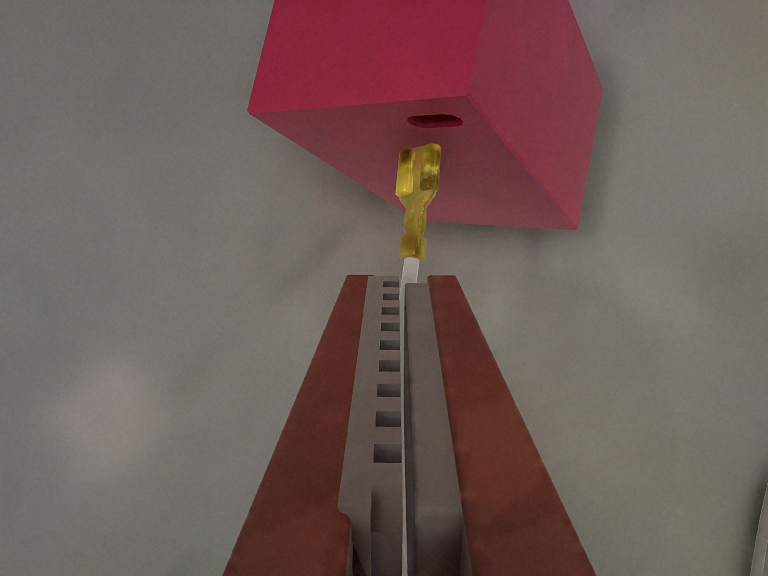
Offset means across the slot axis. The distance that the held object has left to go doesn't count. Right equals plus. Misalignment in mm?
-1.4 mm

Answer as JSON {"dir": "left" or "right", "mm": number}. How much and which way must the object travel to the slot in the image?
{"dir": "right", "mm": 1.4}

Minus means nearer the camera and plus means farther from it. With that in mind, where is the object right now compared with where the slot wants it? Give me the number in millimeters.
+6.6 mm

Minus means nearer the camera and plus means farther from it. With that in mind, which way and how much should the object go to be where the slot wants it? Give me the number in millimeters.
-6.6 mm

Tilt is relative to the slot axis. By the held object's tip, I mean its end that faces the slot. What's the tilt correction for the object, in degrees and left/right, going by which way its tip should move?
9° right

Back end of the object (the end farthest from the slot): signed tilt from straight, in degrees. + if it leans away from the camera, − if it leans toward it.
-8°
